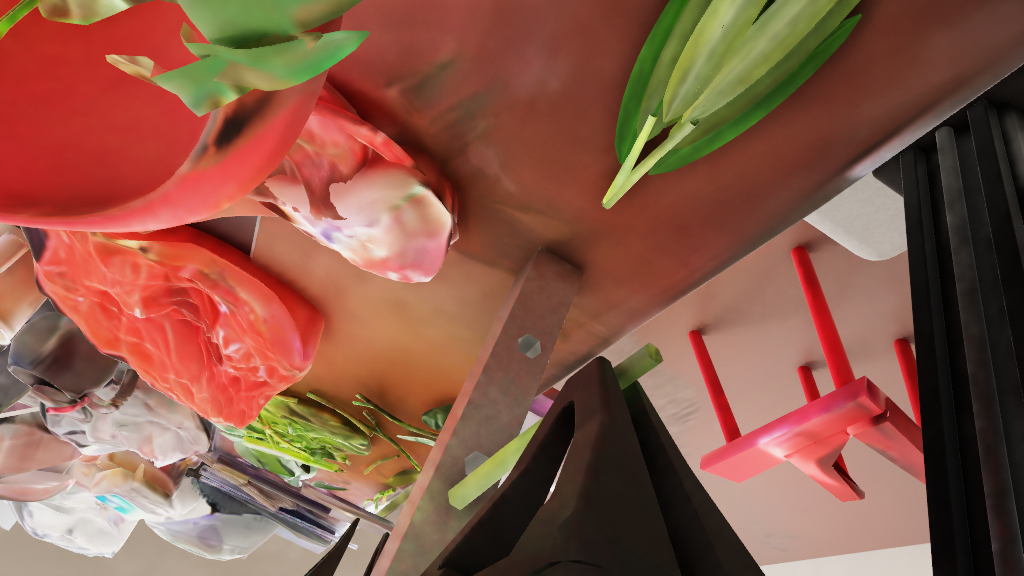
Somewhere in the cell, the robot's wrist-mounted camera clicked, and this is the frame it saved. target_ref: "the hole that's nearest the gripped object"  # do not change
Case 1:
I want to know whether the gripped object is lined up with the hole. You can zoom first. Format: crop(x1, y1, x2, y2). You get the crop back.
crop(320, 396, 500, 576)
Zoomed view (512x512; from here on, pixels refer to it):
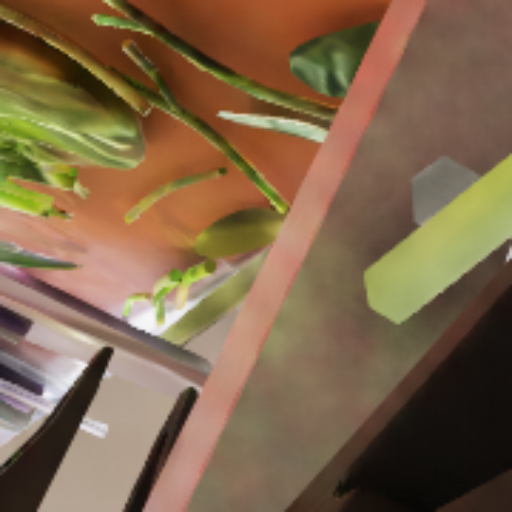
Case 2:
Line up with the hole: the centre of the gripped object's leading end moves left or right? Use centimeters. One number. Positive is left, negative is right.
-0.99
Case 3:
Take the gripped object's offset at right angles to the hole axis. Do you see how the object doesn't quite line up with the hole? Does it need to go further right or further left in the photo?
It needs to go further right.
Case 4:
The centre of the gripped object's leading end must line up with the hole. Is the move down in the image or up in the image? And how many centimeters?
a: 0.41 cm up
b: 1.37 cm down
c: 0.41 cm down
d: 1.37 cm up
d
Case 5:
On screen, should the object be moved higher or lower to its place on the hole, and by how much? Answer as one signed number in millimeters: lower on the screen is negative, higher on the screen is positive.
+13.7 mm
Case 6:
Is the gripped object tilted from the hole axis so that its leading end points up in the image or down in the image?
Down
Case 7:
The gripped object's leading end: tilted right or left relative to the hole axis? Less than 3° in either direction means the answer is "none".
Left
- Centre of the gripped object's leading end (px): x=391, y=290
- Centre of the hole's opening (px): x=449, y=199
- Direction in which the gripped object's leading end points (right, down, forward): [-0.58, 0.58, 0.57]
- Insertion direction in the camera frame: [-0.38, 0.47, 0.80]
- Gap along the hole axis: 0.96 cm
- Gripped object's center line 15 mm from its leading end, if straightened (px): x=434, y=261
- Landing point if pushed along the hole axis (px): x=366, y=307
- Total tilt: 18°
